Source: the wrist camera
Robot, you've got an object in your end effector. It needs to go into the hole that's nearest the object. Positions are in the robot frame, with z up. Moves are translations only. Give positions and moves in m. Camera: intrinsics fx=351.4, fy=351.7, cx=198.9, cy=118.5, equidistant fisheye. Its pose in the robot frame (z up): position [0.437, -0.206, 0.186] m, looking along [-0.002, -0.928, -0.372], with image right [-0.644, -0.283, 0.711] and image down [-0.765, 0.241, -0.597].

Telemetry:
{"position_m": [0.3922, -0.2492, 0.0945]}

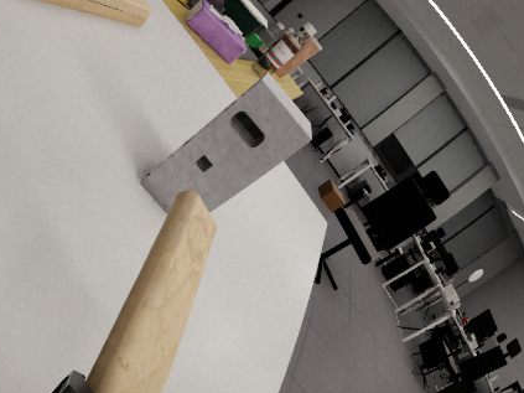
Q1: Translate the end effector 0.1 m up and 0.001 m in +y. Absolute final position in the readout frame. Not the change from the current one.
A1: [0.3922, -0.2482, 0.1945]
